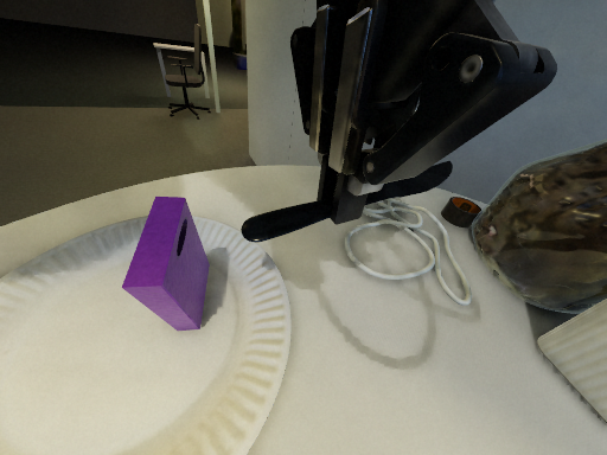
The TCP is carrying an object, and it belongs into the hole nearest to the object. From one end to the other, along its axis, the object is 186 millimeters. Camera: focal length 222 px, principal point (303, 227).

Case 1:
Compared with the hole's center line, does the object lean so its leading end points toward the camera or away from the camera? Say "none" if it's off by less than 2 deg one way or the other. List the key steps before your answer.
If it were straight, the object would be seen about 86° from end-on
It's seen about 92° from end-on
Its back end leans 92 - 86 = 6° away from the camera, so its leading end points toward the camera
Final answer: toward

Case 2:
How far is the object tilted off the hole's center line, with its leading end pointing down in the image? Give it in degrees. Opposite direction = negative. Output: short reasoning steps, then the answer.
Leading end at (241, 233)
50 mm back along its center line: (315, 211)
If it were straight, that would be at (320, 233)
The difference has a component of 22.9 px up in the image
At about 1.5 px/mm, that's 22.9 / 1.5 = 15.3 mm
Its back end leans asin(15.3 / 50) = 18° that way, so its leading end points down in the image
Final answer: 18
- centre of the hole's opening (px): (182, 236)
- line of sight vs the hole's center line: 73 deg
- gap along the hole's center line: 32.9 mm
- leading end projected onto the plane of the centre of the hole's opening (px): (183, 233)
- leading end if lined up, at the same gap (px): (241, 236)
